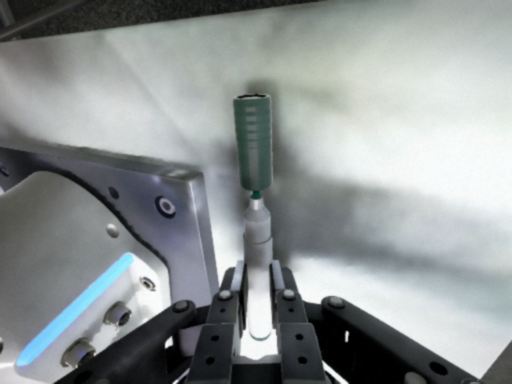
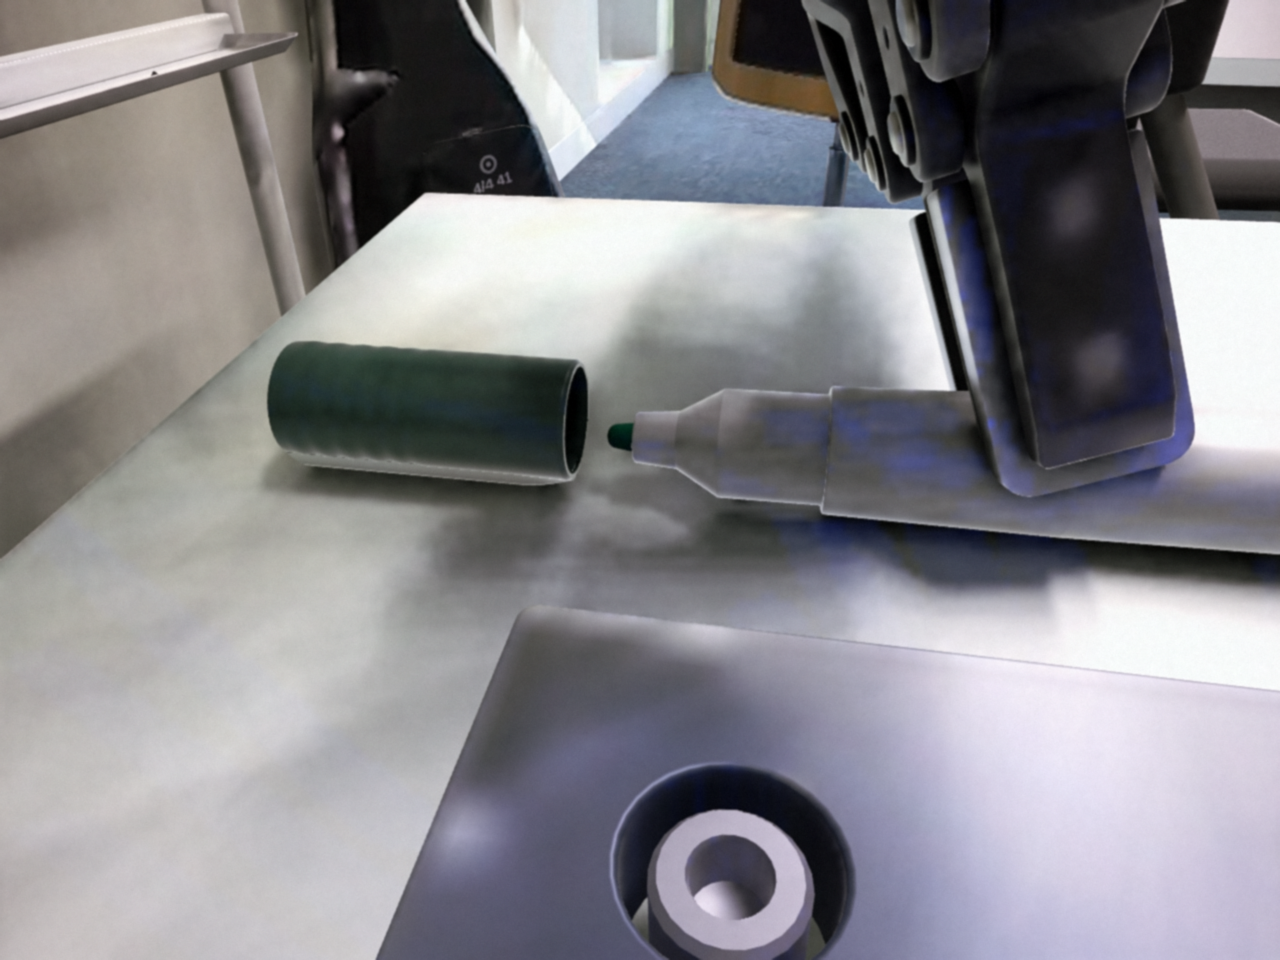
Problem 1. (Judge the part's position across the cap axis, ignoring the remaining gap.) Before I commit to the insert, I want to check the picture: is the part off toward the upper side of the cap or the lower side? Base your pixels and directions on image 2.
It's off toward the lower side in the picture.
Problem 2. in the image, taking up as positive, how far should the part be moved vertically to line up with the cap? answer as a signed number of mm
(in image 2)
+1.7 mm
